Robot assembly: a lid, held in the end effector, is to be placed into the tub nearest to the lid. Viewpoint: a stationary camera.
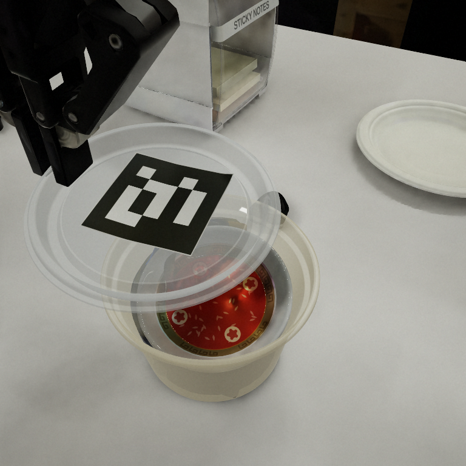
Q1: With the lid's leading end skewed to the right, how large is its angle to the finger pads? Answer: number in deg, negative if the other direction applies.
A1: 1
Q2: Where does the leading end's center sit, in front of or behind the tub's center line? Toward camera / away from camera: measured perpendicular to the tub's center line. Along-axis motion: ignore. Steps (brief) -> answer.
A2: Leading end at (156, 211), tub at (210, 264)
Gap along the axis ≈ 29.8 mm
Pushed straight in, it lands at (163, 251)
Its miss has a component of 18.5 px away from the viewer
Scale that way ≈ 1.42 px/mm
Offset = 18.5 / 1.42 = 13.0 mm
Answer: behind
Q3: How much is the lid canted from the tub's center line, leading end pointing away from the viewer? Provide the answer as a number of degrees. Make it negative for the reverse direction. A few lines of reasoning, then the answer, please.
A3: Leading end at (156, 211)
10 mm back along its center line: (155, 197)
If it were straight, that would be at (154, 196)
The difference has a component of 0.9 px toward the viewer
At about 1.39 px/mm, that's 0.9 / 1.39 = 0.6 mm
Its rear end leans asin(0.6 / 10) = 3° that way, so its leading end points away from the viewer
Answer: 3
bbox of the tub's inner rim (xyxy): [106, 195, 313, 359]
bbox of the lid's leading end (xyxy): [46, 144, 262, 302]
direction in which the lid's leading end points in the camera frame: [-0.04, 0.64, 0.77]
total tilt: 4°
